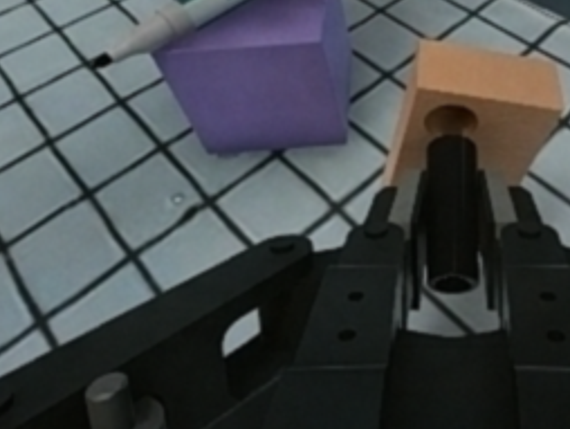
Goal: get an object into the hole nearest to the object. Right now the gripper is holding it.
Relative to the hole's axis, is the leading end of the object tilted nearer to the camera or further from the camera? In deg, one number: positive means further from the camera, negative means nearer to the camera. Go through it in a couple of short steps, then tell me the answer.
If it were straight, the object would be seen about 53° from end-on
It's seen about 54° from end-on
Its back end leans 54 - 53 = 1° further from the camera, so its leading end points nearer to the camera
=> -1

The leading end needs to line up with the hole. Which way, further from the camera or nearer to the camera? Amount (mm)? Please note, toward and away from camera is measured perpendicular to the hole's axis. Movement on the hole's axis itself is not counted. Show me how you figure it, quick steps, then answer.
Leading end at (451, 149), hole at (451, 122)
Gap along the axis ≈ 5.2 mm
Pushed straight in, it lands at (451, 135)
Its miss has a component of 12.7 px further from the camera
Scale that way ≈ 2.12 px/mm
Offset = 12.7 / 2.12 = 6.0 mm
=> 6.0 mm nearer

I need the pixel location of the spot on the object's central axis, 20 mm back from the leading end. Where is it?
(452, 208)

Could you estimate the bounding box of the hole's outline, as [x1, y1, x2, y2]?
[423, 104, 478, 139]

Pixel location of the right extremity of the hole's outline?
(478, 122)

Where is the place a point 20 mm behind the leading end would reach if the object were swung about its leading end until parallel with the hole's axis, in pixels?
(452, 207)

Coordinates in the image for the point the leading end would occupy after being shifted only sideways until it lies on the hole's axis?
(451, 136)
